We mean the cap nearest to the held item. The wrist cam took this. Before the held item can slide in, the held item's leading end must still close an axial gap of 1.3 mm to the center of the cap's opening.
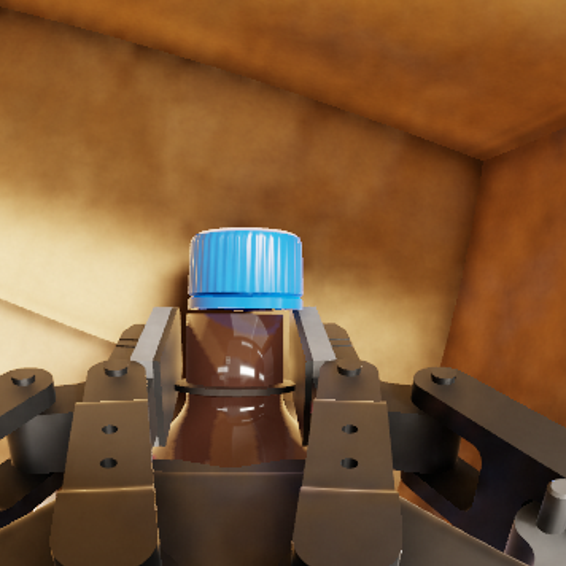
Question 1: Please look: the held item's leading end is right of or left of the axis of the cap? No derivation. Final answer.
Left
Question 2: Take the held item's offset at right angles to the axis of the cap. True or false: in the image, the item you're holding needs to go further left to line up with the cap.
False
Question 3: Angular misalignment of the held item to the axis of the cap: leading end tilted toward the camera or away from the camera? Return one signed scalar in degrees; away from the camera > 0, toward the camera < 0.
0
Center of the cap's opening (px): (245, 309)
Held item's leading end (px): (234, 314)
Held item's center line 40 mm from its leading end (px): (234, 464)
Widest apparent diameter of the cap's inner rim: 99 px
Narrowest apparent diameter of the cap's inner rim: 3 px
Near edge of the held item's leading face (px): (234, 313)
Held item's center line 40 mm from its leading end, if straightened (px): (233, 464)
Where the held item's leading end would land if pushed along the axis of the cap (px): (235, 309)
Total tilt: 0°
